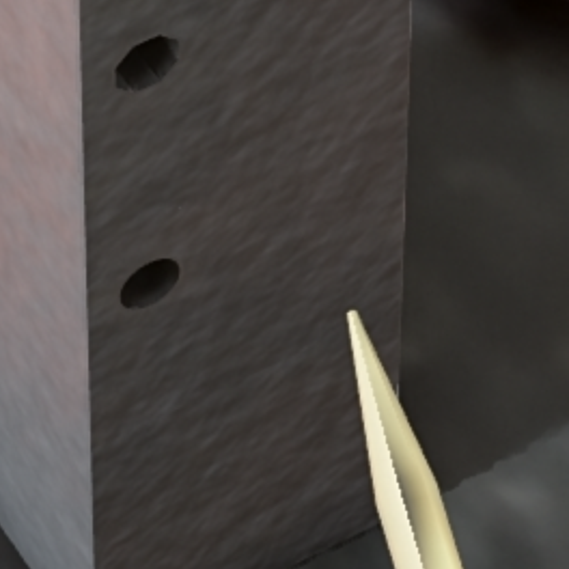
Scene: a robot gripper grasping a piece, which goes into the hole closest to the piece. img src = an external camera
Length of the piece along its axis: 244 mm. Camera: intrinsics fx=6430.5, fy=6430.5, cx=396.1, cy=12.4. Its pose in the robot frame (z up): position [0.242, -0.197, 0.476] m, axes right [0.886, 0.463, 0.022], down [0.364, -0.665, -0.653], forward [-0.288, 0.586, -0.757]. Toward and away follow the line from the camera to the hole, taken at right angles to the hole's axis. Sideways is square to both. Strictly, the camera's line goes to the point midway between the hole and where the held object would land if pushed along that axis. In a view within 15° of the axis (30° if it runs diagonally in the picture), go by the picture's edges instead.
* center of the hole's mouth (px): (146, 64)
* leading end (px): (351, 312)
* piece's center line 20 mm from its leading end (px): (420, 540)
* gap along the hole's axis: 28.9 mm
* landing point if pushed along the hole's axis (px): (168, 70)
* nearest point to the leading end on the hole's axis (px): (329, 307)
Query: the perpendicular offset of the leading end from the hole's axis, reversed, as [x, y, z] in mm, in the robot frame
[-1.1, -1.7, 2.0]
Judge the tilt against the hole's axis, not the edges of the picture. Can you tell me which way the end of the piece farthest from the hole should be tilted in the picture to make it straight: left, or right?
Right
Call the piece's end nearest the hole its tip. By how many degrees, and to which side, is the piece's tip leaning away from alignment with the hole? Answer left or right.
19 degrees, right
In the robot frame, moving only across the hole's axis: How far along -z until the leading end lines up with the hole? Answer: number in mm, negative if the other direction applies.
-2.0
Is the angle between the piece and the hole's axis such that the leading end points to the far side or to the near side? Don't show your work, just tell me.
near side
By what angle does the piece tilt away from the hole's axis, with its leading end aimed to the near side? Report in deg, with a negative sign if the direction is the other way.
7
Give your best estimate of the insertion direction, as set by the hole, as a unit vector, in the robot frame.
[-0.86, 0.52, 0.00]
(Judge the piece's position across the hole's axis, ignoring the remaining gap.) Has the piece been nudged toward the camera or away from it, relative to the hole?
Away from it
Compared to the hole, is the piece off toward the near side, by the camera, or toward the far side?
Toward the far side, 2.6 mm.
